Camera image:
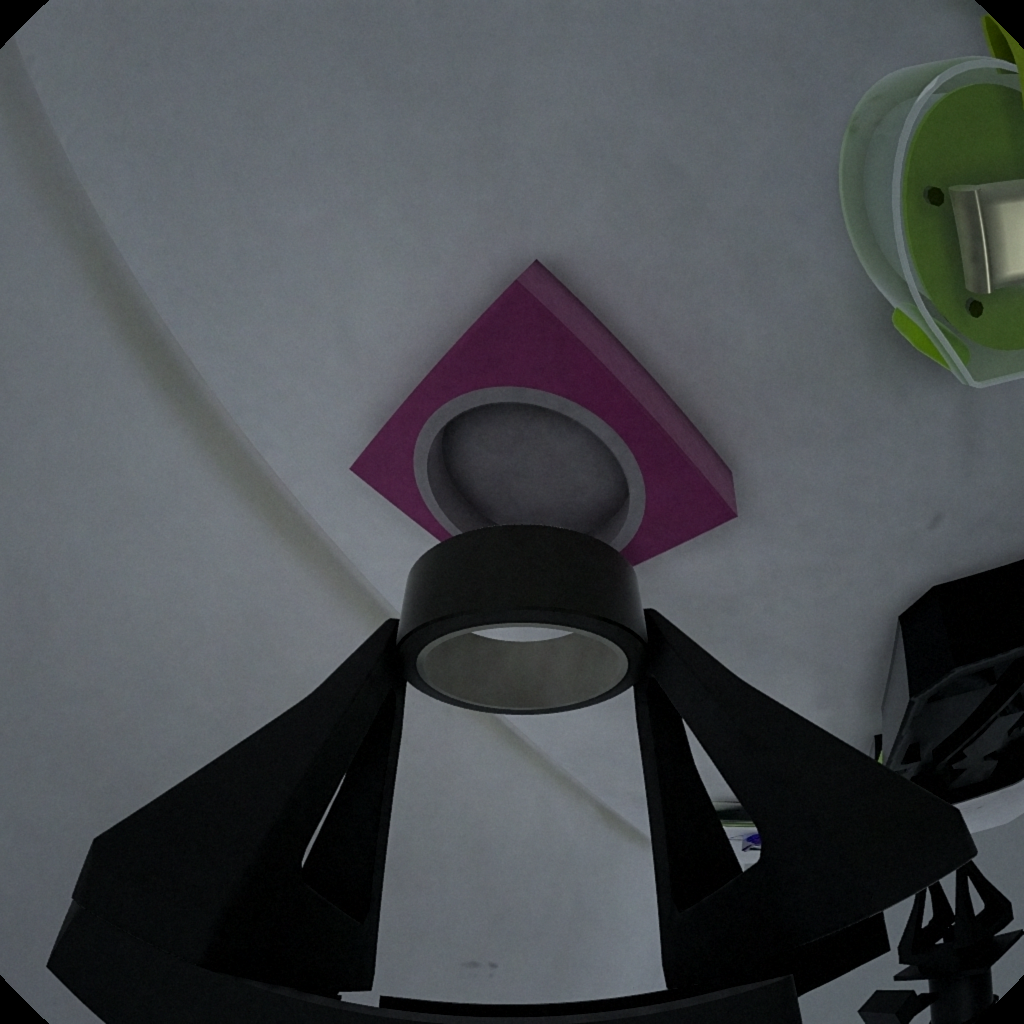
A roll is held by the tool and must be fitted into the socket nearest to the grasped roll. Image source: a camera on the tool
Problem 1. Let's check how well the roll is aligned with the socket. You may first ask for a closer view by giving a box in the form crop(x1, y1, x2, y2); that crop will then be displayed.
crop(300, 280, 790, 770)
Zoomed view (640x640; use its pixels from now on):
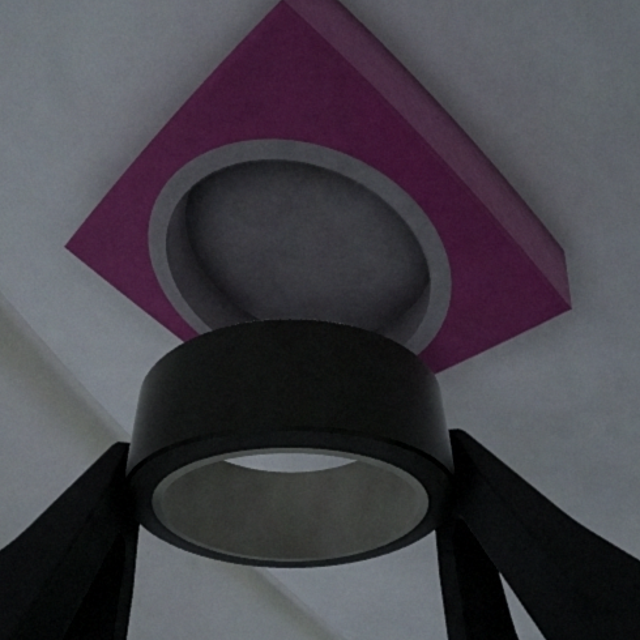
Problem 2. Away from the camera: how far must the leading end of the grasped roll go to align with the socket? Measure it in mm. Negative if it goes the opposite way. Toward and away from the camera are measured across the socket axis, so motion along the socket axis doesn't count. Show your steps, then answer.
Leading end at (290, 418), socket at (292, 279)
Gap along the axis ≈ 28.5 mm
Pushed straight in, it lands at (326, 303)
Its miss has a component of 12.7 px farther from the camera
Scale that way ≈ 3.66 px/mm
Offset = 12.7 / 3.66 = 3.5 mm
Answer: -3.5
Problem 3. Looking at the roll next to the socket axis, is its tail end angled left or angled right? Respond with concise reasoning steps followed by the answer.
Leading end at (290, 418)
10 mm back along its center line: (290, 470)
If it were straight, that would be at (274, 467)
The difference has a component of 15.8 px right
At about 6.28 px/mm, that's 15.8 / 6.28 = 2.5 mm
Its tail end leans asin(2.5 / 10) = 14° that way, so its leading end points left
Answer: Right
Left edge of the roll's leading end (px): (138, 397)
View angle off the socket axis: 44°
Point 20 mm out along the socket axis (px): (264, 353)
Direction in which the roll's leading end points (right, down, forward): [0.02, -0.73, 0.69]
